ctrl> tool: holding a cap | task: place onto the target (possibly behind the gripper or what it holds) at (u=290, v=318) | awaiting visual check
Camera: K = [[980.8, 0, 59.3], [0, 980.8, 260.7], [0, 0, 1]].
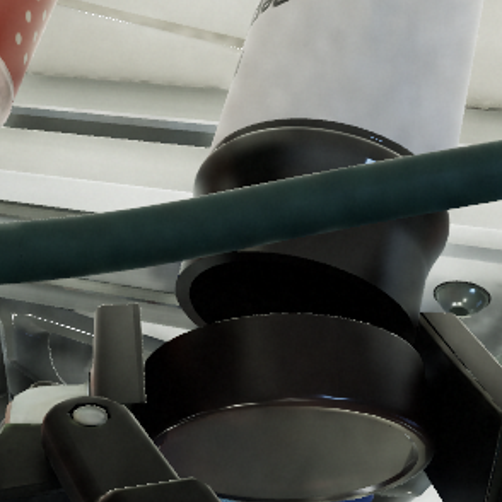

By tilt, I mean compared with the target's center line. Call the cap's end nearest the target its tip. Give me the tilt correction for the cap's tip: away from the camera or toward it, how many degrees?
Toward the camera, 3°
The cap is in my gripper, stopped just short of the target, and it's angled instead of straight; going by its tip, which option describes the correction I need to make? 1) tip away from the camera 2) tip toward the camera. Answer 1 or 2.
2
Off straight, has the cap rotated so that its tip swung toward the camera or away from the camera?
Away from the camera
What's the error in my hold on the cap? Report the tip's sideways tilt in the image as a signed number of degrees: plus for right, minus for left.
-15°
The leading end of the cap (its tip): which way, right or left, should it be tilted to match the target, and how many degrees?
Right, 15°
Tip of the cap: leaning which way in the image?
Left
